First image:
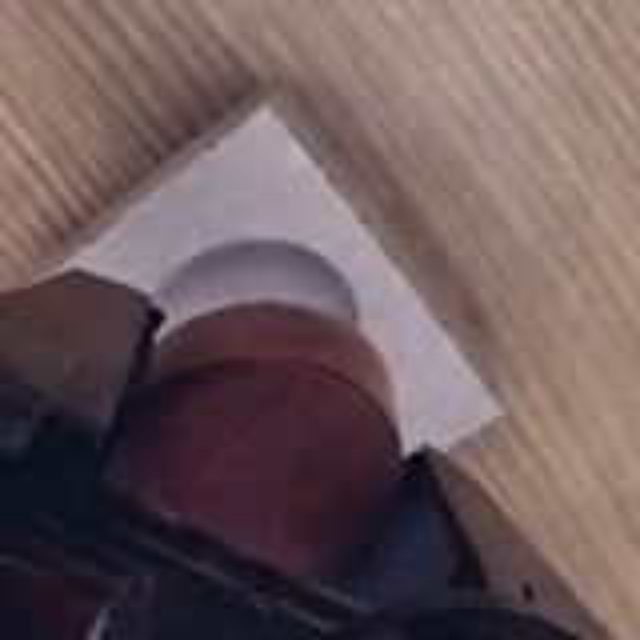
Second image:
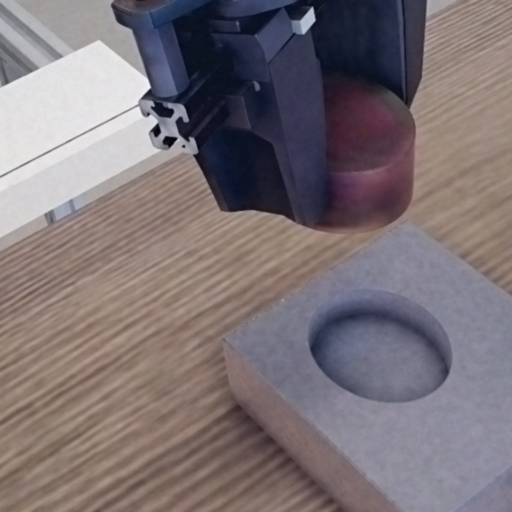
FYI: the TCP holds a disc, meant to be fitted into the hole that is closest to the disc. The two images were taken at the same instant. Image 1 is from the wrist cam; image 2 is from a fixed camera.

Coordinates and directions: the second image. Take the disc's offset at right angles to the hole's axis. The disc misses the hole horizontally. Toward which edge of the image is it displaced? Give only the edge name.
left
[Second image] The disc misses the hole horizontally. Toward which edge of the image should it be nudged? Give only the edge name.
right
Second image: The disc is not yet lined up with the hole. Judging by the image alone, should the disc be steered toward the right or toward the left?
Toward the right
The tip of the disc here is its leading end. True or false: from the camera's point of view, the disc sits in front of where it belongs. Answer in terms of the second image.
False
